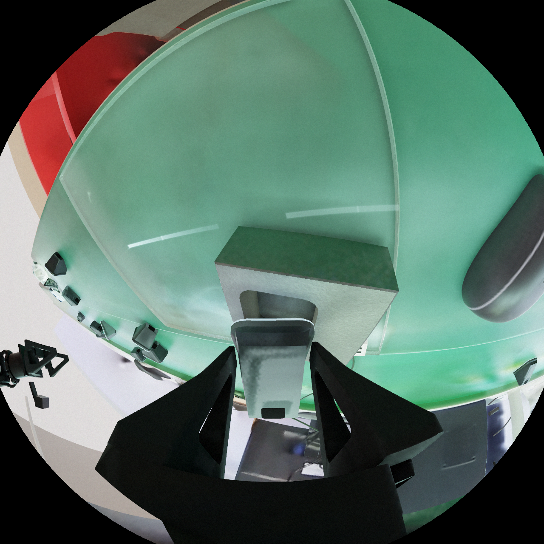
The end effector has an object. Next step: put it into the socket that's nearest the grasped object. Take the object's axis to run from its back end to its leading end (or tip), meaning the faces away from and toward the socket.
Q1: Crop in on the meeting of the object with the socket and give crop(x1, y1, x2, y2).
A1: crop(200, 270, 390, 460)
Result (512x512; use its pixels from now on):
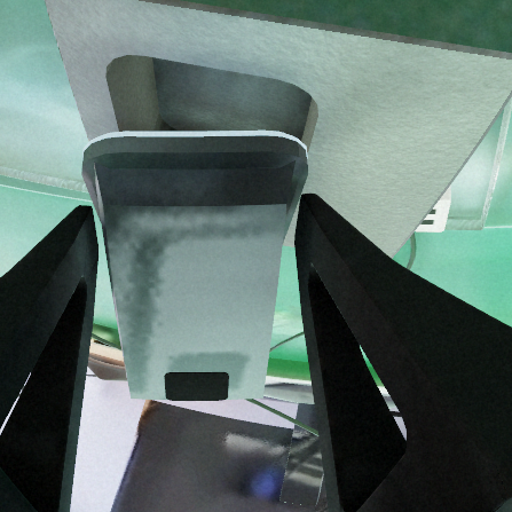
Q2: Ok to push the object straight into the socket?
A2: No. Tilt the object's back end 14 deg left, pivoting on its leading end. Shift the object 3.4 mm towards the camera. Then slide it straight in.
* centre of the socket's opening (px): (209, 159)
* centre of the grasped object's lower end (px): (195, 205)
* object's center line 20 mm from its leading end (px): (196, 286)
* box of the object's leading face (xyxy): [74, 124, 314, 253]
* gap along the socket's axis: 11.4 mm
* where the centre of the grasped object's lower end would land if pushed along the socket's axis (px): (207, 165)
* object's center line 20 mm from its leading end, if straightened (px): (173, 283)
